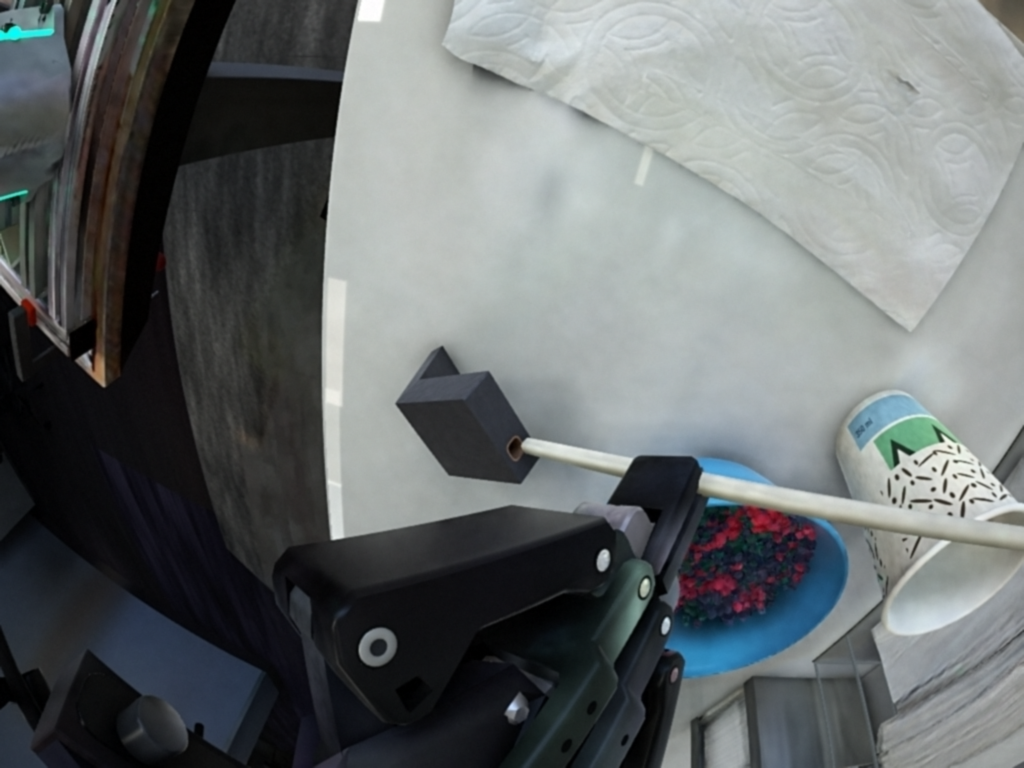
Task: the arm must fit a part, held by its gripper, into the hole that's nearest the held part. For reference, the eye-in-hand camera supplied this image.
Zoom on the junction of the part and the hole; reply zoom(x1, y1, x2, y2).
zoom(480, 400, 580, 500)
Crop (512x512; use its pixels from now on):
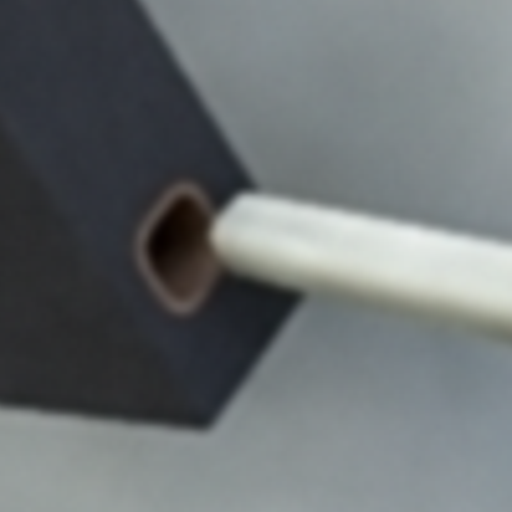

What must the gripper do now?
Tilt the part's tail end 7° up in the image and 9° farther from the camera, pivoting on its leading end. Move the part 1.4 mm down in the image and 3.0 mm closer to the camera. Then push it straight in.
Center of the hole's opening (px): (183, 248)
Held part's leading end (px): (239, 233)
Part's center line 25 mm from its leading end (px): (449, 281)
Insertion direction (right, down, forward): [-0.71, 0.06, 0.70]
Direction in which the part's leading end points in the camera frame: [-0.57, -0.04, 0.82]
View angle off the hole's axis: 46°
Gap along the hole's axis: 3.1 mm
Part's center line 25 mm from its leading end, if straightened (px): (491, 240)
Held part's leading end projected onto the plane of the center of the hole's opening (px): (210, 232)
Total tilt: 12°
